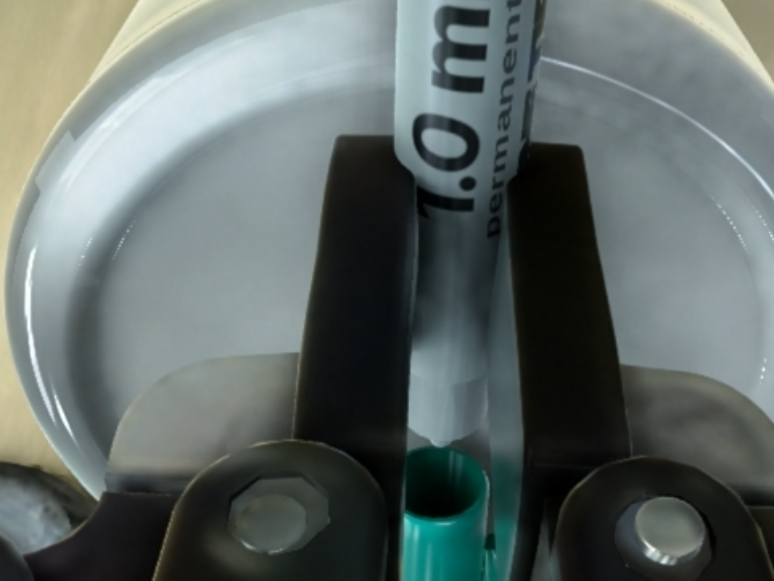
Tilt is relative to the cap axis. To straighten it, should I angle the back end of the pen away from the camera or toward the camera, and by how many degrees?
Away from the camera, 9 degrees

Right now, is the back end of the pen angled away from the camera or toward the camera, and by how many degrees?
Toward the camera, 9 degrees

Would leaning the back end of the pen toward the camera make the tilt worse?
Yes
